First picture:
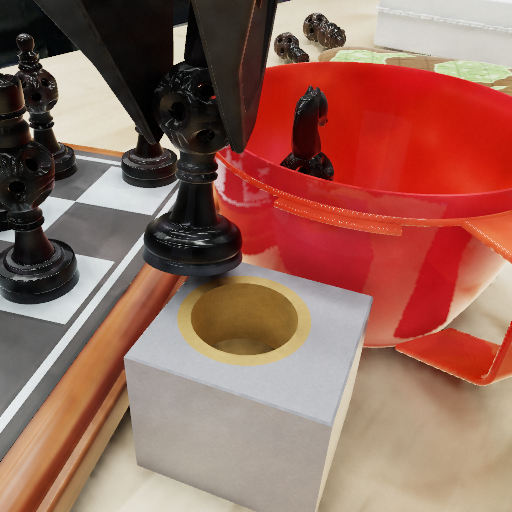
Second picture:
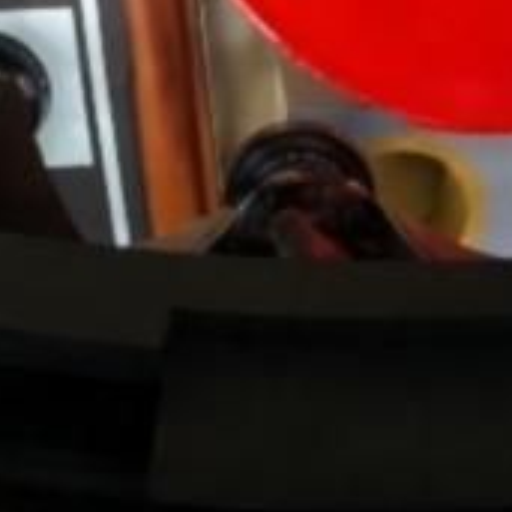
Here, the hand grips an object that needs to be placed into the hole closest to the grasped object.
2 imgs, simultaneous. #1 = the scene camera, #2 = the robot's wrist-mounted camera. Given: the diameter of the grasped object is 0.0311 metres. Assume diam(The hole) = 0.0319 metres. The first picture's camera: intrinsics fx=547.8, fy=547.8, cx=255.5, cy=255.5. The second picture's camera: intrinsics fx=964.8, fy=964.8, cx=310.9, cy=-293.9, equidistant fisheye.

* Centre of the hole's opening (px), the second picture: [396, 217]
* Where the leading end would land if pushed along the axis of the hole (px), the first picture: [193, 278]
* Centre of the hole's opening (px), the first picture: [244, 316]
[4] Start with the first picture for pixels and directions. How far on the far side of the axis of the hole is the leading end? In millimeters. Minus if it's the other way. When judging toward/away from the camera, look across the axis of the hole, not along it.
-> 18.1
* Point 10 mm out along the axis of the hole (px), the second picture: [405, 236]
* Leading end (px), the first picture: [193, 256]
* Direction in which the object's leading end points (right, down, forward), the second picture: [-0.05, 0.30, 0.95]
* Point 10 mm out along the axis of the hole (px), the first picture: [246, 290]
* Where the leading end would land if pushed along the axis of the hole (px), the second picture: [296, 177]
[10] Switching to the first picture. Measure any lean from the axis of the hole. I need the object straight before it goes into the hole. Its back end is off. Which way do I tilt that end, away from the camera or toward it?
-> Toward the camera.
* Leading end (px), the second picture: [299, 193]
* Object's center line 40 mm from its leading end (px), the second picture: [307, 240]
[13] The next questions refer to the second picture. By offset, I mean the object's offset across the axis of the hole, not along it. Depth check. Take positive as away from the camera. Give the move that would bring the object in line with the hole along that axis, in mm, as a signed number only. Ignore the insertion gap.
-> +16.3
